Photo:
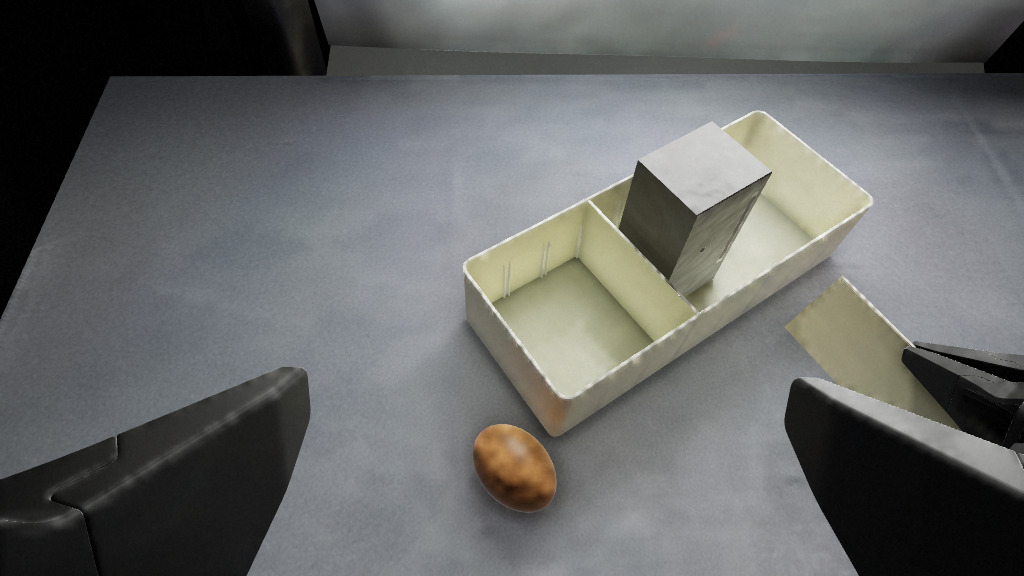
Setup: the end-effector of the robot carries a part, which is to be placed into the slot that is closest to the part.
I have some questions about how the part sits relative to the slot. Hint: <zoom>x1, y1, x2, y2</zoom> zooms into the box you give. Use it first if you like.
<zoom>634, 100, 1024, 490</zoom>
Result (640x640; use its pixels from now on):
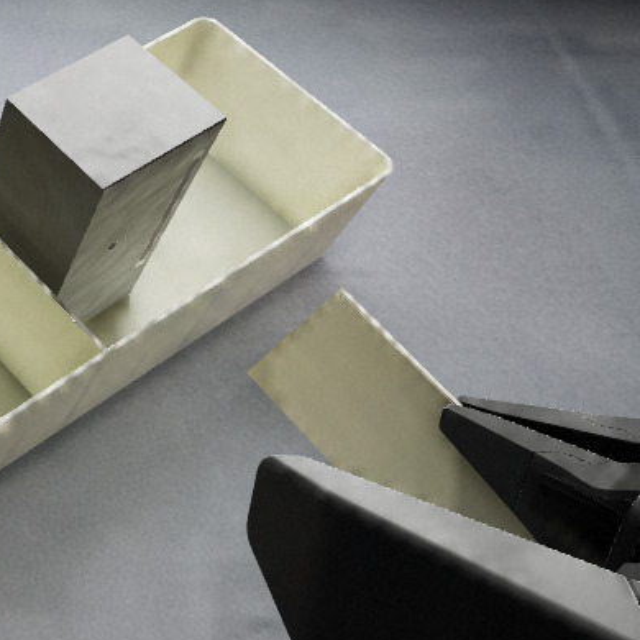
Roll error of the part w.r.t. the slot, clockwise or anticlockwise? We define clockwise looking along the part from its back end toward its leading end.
Clockwise
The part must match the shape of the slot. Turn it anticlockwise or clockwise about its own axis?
Anticlockwise
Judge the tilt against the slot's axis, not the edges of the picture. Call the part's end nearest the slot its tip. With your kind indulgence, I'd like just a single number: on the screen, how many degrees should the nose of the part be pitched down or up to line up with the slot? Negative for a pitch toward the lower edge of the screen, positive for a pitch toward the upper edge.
-3°
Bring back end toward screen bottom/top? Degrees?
Toward screen top, 3°
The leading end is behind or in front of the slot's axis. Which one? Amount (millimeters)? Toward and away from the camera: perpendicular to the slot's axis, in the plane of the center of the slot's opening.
Hard to tell from this view: somewhere between 5.0 mm behind and 16.0 mm behind. I'd look again from closer, or from another side.
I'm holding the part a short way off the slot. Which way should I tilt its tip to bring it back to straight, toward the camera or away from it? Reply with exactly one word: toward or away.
away
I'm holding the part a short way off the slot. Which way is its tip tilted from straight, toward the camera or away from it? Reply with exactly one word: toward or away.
toward
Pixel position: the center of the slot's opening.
[167, 212]
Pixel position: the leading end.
[291, 332]
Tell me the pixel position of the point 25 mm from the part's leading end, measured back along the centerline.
[337, 380]
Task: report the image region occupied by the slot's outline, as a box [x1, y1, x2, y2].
[137, 155, 201, 262]
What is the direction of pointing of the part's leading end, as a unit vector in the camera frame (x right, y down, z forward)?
[-0.56, -0.75, 0.35]
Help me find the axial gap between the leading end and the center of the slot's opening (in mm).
68.4
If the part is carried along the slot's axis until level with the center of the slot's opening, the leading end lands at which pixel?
[168, 218]
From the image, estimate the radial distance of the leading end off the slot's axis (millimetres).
8.2
